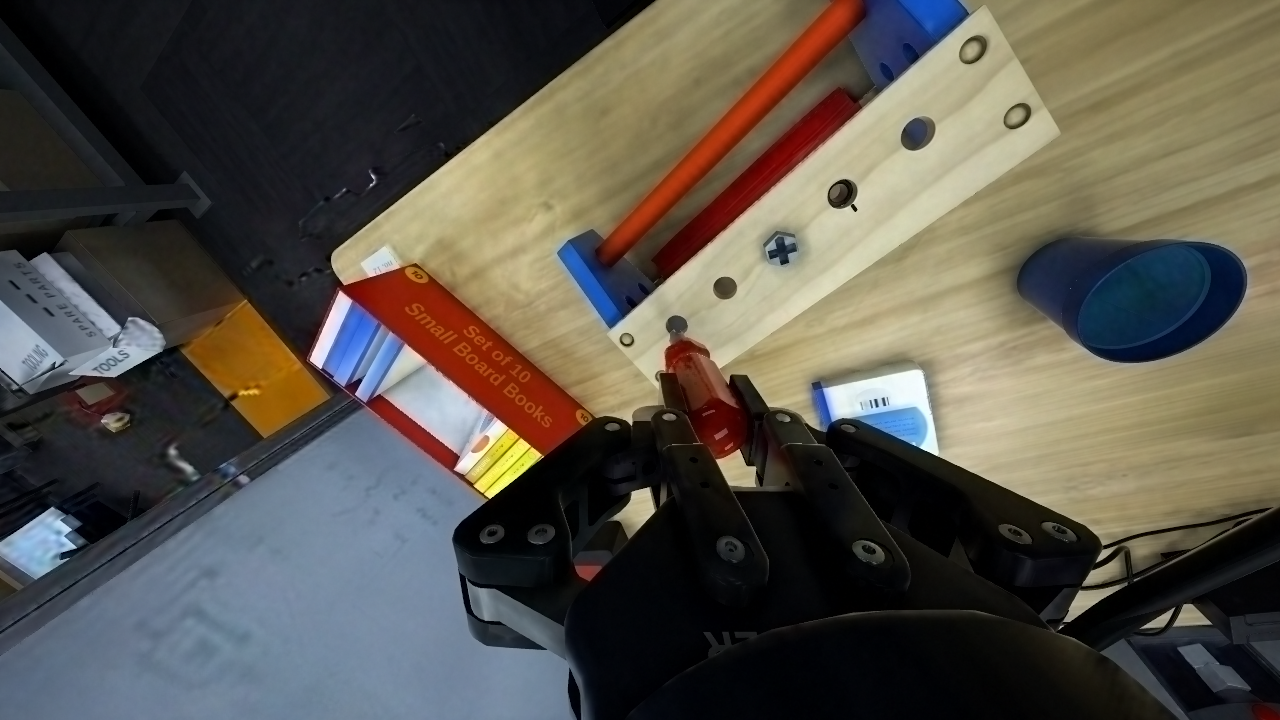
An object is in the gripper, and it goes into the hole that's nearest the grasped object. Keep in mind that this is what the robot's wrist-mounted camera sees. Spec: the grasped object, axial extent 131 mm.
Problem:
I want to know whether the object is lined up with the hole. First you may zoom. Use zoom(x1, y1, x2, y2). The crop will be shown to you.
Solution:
zoom(620, 270, 720, 370)
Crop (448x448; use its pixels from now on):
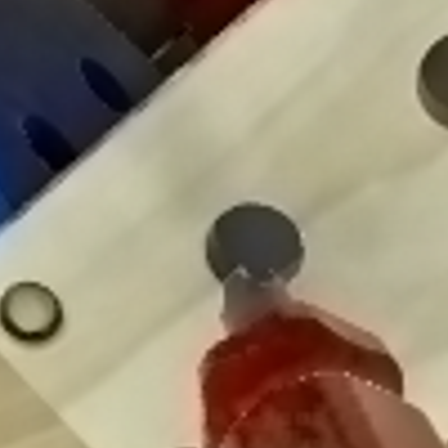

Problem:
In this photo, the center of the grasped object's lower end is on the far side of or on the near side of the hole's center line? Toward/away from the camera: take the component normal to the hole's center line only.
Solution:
far side

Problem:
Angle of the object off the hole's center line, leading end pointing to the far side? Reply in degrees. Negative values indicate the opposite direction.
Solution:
10

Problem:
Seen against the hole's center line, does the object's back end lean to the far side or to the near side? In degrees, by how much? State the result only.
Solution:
near side, 10°

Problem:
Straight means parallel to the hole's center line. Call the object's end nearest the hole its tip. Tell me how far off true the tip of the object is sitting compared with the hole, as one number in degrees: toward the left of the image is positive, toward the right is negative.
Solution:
12°

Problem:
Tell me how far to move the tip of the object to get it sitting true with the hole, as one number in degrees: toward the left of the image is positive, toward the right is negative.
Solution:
-12°
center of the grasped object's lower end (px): (244, 279)
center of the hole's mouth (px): (254, 250)
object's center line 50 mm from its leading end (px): (291, 392)
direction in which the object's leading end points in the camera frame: [-0.03, -0.34, 0.94]
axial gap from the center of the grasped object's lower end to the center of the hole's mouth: 5.7 mm
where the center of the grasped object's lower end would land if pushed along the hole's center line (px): (249, 265)
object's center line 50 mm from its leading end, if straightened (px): (188, 430)
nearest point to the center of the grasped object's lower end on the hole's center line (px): (249, 264)
